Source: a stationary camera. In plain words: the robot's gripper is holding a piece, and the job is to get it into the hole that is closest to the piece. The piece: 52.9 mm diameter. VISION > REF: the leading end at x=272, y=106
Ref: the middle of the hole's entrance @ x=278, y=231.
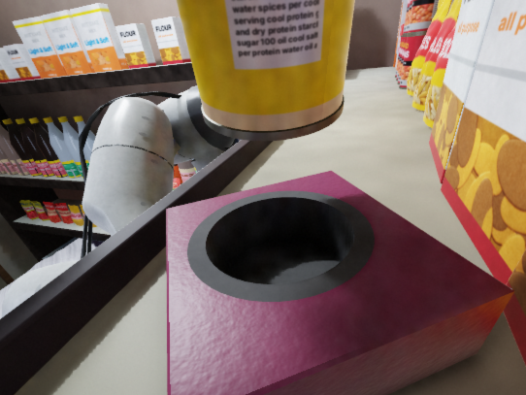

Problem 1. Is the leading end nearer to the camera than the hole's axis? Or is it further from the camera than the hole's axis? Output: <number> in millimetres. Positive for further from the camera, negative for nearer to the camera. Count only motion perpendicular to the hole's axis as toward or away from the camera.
30.2
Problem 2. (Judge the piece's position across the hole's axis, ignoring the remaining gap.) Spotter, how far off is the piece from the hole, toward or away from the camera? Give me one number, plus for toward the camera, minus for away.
-30.2 mm
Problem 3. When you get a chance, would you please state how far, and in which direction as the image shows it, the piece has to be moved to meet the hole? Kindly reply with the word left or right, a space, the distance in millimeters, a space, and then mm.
left 2.1 mm
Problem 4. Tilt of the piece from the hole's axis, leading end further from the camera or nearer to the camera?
further
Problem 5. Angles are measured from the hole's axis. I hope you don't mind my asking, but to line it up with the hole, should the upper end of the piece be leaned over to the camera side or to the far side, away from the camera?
Far side
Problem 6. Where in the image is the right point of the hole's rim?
x=351, y=224
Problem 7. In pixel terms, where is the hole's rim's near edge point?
x=282, y=283
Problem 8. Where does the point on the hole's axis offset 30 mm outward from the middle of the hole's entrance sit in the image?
x=270, y=150
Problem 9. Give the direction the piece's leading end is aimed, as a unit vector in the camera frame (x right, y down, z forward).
[0.06, 0.67, 0.74]
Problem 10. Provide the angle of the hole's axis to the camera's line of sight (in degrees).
56
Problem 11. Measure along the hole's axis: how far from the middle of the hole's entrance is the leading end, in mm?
37.4 mm
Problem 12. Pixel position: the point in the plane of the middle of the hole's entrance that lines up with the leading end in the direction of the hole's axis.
x=280, y=194
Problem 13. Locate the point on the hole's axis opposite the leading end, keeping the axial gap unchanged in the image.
x=267, y=125
